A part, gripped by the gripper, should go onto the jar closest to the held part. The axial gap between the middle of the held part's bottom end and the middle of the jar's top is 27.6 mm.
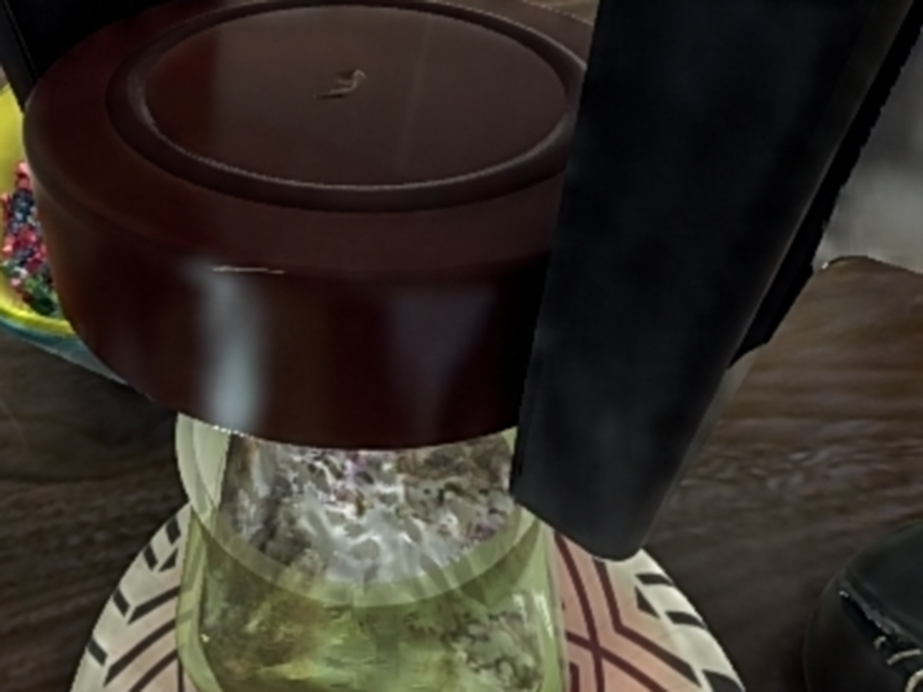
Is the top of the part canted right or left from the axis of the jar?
Right
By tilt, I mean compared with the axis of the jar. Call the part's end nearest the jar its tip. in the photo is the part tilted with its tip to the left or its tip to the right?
left
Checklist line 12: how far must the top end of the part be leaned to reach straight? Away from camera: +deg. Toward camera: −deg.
-8°
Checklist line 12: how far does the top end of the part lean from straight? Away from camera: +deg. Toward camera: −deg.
8°
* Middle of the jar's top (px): (357, 412)
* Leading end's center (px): (341, 222)
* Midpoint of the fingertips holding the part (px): (356, 272)
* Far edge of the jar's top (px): (345, 275)
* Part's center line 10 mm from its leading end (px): (348, 108)
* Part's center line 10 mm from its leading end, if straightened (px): (332, 119)
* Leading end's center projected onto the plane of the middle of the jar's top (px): (358, 414)
